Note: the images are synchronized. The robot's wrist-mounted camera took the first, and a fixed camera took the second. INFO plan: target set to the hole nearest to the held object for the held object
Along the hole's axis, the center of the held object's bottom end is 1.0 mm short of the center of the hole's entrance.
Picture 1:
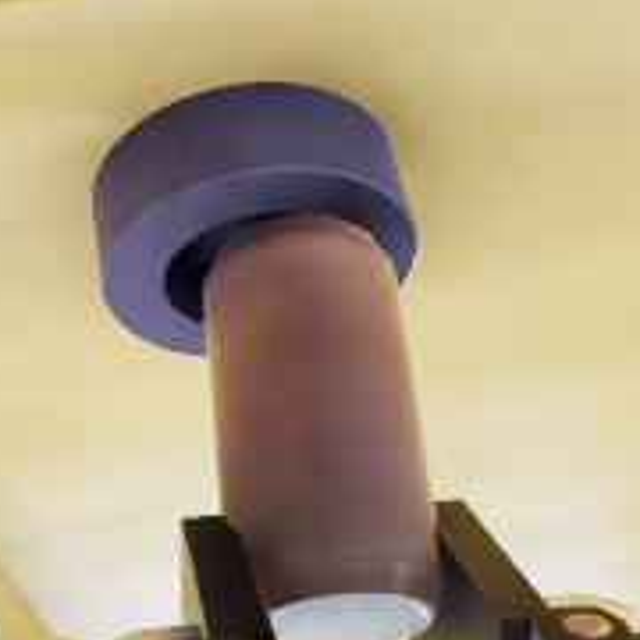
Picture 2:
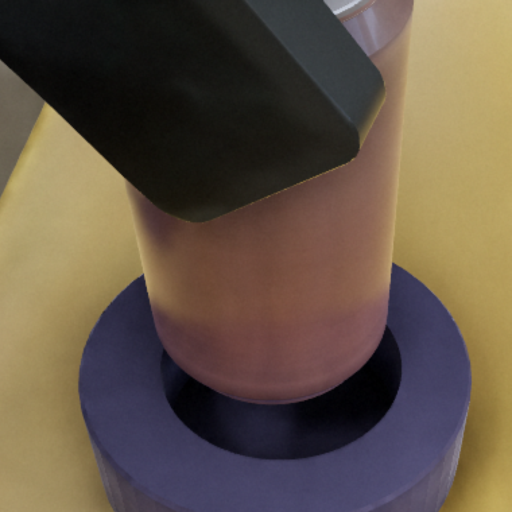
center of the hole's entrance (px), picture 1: (261, 273)
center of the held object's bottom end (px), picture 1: (296, 264)
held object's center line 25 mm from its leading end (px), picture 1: (316, 418)
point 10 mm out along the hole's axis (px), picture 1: (272, 331)
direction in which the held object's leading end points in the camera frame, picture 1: [-0.02, -0.88, 0.48]
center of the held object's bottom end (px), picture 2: (275, 325)
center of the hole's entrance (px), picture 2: (284, 363)
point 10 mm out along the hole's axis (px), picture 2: (283, 310)
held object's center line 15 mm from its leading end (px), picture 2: (270, 247)
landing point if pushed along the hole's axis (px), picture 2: (275, 330)
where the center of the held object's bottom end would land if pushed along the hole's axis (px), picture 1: (295, 259)
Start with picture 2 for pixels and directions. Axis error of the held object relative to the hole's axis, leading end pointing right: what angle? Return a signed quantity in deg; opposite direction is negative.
1
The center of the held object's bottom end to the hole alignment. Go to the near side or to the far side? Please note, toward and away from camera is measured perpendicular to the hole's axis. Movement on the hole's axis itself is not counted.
near side
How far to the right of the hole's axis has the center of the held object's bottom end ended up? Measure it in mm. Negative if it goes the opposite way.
-1
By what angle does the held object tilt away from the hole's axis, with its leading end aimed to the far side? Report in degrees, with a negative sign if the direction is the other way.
4
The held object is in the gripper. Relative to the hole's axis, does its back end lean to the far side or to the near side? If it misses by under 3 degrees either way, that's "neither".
near side
